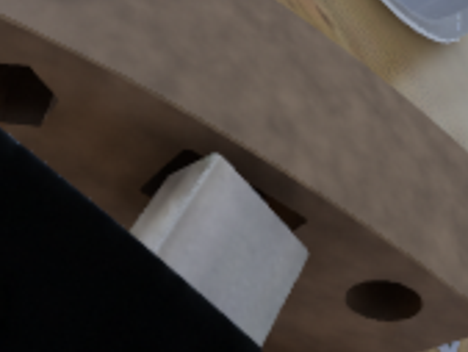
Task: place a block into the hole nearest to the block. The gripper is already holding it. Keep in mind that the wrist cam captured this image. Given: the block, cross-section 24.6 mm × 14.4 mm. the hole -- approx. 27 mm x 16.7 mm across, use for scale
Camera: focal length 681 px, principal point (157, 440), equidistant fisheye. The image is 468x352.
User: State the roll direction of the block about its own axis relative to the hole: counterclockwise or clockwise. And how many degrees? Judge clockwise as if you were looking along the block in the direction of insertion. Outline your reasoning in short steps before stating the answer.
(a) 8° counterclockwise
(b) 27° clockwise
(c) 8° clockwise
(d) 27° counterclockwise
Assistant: Across its leading end, its midline runs from (190, 163) to (283, 261)
Matched to the hole, that would run from (185, 167) to (288, 259)
So it's rolled about 8° clockwise
Answer: c
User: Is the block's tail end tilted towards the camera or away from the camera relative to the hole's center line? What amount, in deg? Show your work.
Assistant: Leading end at (239, 213)
10 mm back along its center line: (214, 255)
If it were straight, that would be at (230, 261)
The difference has a component of 0.9 px towards the camera
At about 3.21 px/mm, that's 0.9 / 3.21 = 0.3 mm
Its tail end leans asin(0.3 / 10) = 2° that way, so its leading end points away from the camera
Answer: 2° towards
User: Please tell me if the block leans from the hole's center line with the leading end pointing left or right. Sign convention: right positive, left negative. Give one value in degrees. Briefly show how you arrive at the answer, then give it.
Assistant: Leading end at (239, 213)
10 mm back along its center line: (214, 255)
If it were straight, that would be at (230, 261)
The difference has a component of 16.8 px left
At about 6.09 px/mm, that's 16.8 / 6.09 = 2.8 mm
Its tail end leans asin(2.8 / 10) = 16° that way, so its leading end points right
Answer: 16
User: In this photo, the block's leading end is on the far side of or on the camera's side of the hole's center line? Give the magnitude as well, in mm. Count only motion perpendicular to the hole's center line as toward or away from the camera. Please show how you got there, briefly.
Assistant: Leading end at (239, 213), hole at (223, 204)
Gap along the axis ≈ 4.4 mm
Pushed straight in, it lands at (242, 194)
Its miss has a component of 14.1 px towards the camera
Scale that way ≈ 3.35 px/mm
Offset = 14.1 / 3.35 = 4.2 mm
Answer: 4.2 mm to the camera's side
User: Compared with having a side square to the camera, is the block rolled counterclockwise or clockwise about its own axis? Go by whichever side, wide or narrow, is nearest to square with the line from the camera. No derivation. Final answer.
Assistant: clockwise
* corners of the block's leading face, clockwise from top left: (166, 175), (218, 150), (312, 254), (256, 267)
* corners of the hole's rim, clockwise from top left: (137, 190), (186, 146), (310, 221), (254, 253)
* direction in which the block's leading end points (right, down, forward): [0.47, -0.84, 0.28]
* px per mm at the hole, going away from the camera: 3.3
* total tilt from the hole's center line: 16°
